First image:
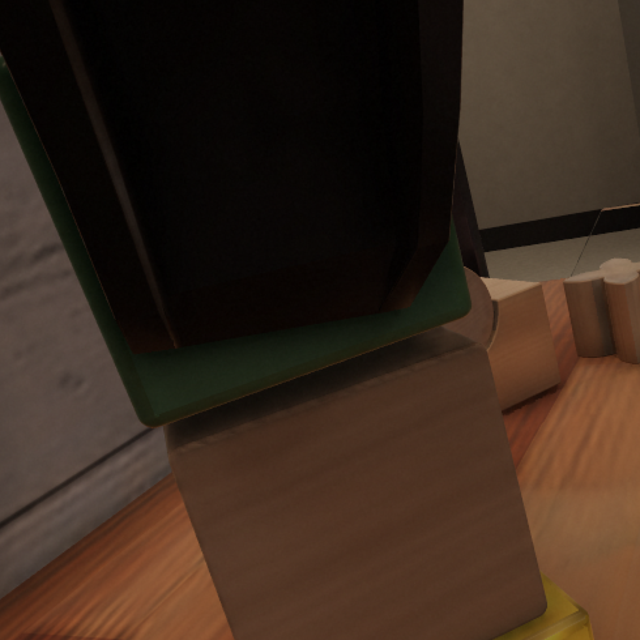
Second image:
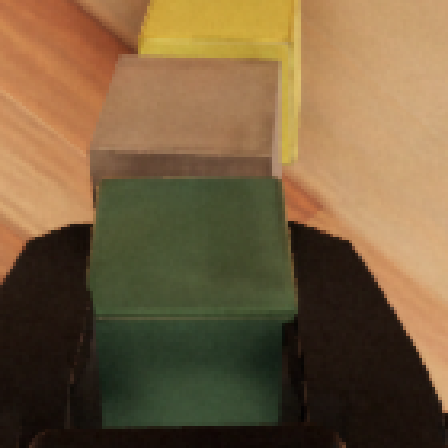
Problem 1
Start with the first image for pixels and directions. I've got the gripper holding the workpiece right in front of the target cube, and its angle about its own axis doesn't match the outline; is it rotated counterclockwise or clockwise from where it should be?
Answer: It's rotated 2° clockwise from where it should be.

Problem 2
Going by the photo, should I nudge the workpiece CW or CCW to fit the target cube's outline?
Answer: Nudge it 2° CCW.

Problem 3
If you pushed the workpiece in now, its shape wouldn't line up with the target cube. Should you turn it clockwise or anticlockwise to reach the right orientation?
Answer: Turn it anticlockwise.

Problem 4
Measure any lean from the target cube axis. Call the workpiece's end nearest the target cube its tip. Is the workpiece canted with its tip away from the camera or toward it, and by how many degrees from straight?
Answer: Tip away from the camera, 7°

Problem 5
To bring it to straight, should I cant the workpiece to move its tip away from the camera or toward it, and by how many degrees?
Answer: Tip toward the camera, 7°

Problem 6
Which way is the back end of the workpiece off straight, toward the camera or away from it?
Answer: Toward the camera, by 7°.

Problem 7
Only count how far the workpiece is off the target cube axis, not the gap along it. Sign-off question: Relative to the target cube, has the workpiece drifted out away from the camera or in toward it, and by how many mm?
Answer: In toward the camera, 2.0 mm

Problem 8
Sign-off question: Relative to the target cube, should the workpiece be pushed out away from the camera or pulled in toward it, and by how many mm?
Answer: Out away from the camera, 2.0 mm
